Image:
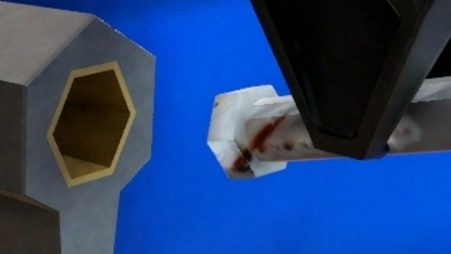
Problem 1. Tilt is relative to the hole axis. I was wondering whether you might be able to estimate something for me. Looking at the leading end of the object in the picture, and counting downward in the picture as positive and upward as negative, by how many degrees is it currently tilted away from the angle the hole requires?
+15°
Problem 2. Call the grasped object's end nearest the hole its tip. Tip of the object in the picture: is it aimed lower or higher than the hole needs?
lower
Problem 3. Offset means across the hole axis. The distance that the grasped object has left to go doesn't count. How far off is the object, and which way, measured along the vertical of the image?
2.8 mm toward the top
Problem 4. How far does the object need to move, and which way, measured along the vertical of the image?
2.8 mm toward the bottom
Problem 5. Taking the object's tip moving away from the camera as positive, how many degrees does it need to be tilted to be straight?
-7°
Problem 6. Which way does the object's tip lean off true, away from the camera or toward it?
Away
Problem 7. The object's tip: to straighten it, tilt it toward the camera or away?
Toward, by 7°.
